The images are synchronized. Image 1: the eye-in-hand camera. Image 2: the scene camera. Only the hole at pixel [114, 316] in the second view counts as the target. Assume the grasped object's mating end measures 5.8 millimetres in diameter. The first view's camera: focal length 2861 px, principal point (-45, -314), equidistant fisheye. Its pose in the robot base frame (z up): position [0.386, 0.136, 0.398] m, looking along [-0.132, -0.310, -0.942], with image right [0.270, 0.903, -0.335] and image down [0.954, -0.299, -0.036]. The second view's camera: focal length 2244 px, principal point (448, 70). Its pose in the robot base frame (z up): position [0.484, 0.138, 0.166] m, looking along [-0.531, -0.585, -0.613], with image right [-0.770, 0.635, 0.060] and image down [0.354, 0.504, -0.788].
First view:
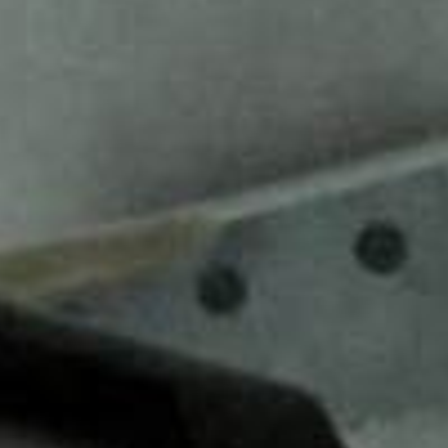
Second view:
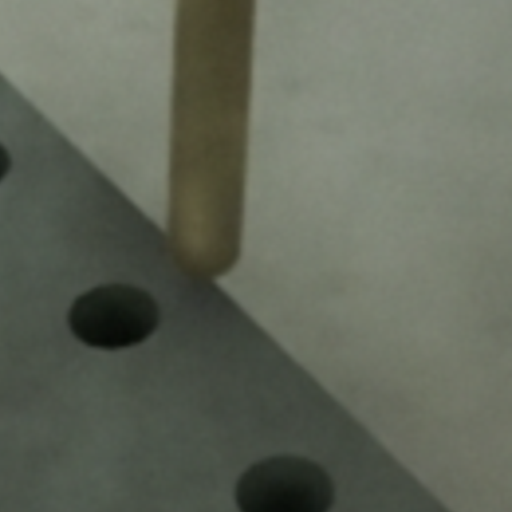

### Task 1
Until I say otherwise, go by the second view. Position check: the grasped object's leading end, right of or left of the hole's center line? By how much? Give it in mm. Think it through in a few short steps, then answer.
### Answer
Leading end at (203, 263), hole at (114, 316)
Gap along the axis ≈ 0.6 mm
Pushed straight in, it lands at (204, 270)
Its miss has a component of 91.0 px right
Scale that way ≈ 13.29 px/mm
Offset = 91.0 / 13.29 = 6.8 mm
=> Right, 6.8 mm
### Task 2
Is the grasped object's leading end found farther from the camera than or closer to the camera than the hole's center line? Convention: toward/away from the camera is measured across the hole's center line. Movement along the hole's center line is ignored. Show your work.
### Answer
The second view: leading end at (203, 263), hole at (114, 316)
The first view: leading end at (200, 229), hole at (220, 289)
Let g be the gap along the axis, d the offset away from the second view's camera, and s the offset to the right in the second view
s ≈ 6.8 mm
In the second view it looks 3.6 mm out along the axis: 0.72 g + 0.7 d - 0.02 s = 3.6
In the first view it looks -7.9 mm across the axis (down is positive): -0.78 d - 0.62 s = -7.9
Solving: g = 0.6 mm, d = 4.7 mm
=> Farther
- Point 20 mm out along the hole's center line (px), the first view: (180, 317)
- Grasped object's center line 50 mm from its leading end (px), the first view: (53, 261)
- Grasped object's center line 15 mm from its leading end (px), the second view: (211, 100)
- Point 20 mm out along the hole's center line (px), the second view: (105, 108)
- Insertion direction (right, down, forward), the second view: [-0.06, 0.79, 0.61]
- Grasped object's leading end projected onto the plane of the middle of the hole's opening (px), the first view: (201, 228)
